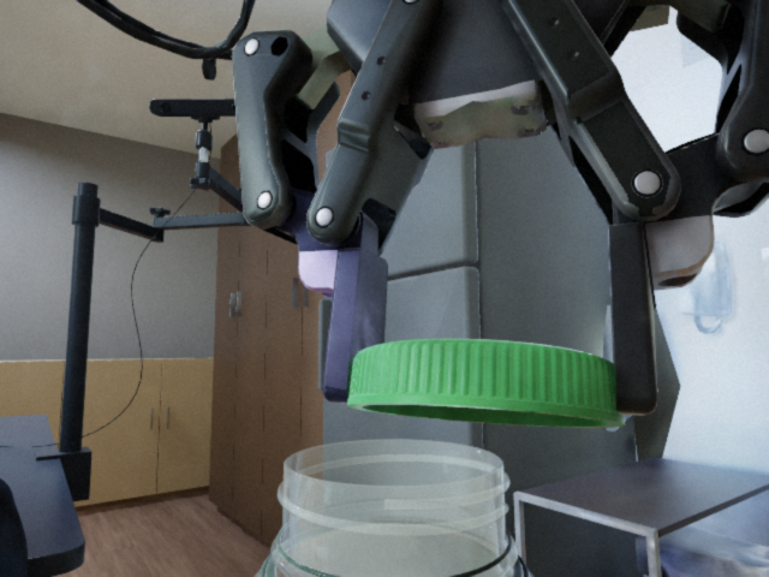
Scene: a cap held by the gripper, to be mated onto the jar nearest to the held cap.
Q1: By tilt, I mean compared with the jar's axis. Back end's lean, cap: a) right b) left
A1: a
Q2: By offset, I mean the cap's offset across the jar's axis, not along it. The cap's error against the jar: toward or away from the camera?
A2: Away
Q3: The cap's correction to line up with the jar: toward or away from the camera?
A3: Toward
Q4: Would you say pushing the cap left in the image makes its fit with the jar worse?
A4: No
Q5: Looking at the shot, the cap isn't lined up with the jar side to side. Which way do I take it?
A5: Left
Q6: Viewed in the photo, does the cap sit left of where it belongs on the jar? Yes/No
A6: No
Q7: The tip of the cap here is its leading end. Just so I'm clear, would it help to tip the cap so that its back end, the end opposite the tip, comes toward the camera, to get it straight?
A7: Yes
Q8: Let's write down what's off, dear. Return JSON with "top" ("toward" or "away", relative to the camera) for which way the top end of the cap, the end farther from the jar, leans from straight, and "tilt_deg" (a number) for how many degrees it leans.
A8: {"top": "away", "tilt_deg": 10}
